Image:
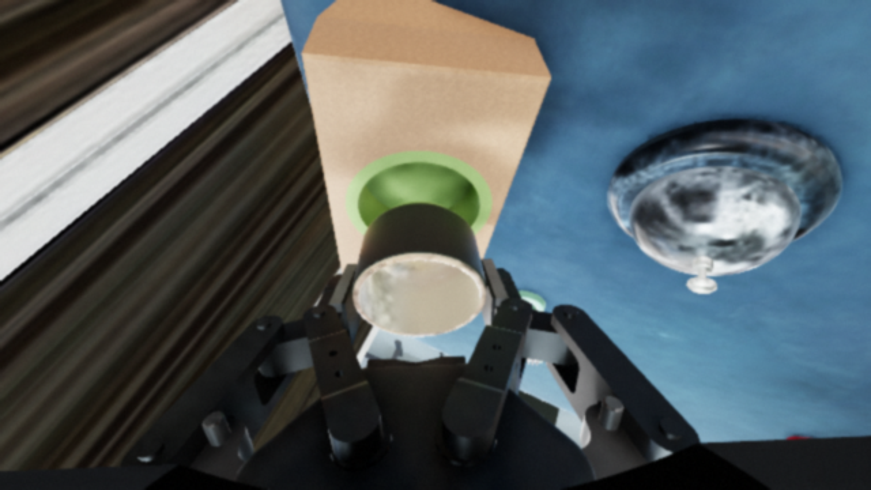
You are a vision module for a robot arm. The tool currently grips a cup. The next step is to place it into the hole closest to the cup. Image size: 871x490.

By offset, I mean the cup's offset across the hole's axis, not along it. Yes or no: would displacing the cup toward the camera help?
Yes
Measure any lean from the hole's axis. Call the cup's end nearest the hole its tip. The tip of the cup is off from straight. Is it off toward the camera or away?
away
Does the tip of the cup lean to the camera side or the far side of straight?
It leans to the far side, by 8°.
